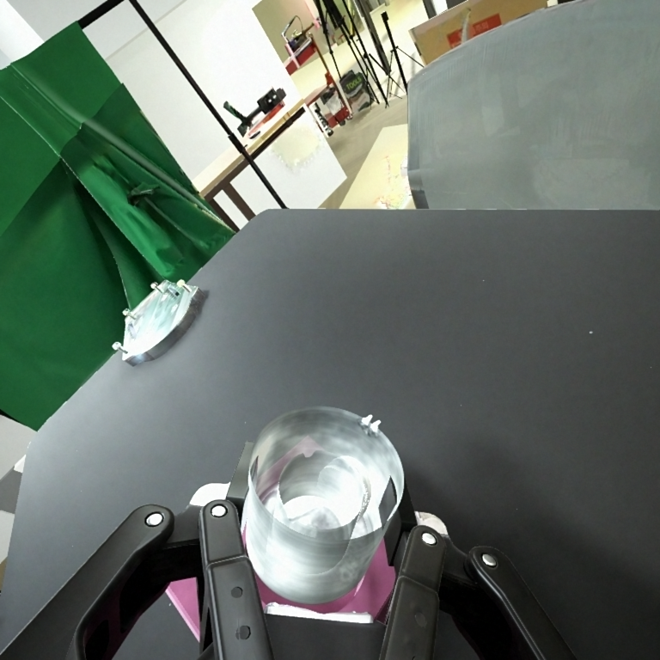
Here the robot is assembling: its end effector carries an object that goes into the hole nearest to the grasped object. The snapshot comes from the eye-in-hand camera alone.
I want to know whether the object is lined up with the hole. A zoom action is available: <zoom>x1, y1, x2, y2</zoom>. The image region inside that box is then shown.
<zoom>160, 350, 470, 660</zoom>
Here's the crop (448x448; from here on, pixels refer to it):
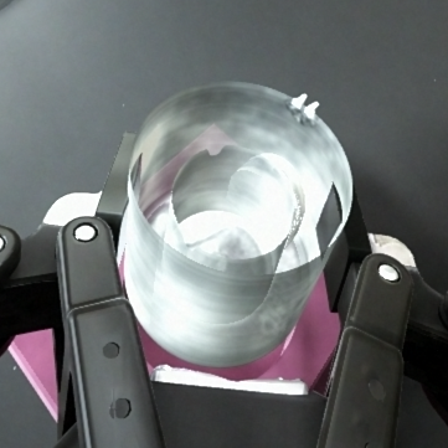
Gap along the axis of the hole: 13.7 mm
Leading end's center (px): (217,262)
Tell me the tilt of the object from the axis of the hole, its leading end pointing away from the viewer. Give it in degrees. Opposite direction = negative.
-8
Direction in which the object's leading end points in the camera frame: [-0.16, 0.84, 0.52]
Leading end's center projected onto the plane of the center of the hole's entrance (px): (213,279)
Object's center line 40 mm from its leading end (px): (237,182)
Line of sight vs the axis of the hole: 20 degrees
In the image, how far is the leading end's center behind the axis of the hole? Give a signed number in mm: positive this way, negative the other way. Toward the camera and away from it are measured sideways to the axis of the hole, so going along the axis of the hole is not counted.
+0.1
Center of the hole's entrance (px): (213,280)
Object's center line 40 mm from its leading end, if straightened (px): (233,200)
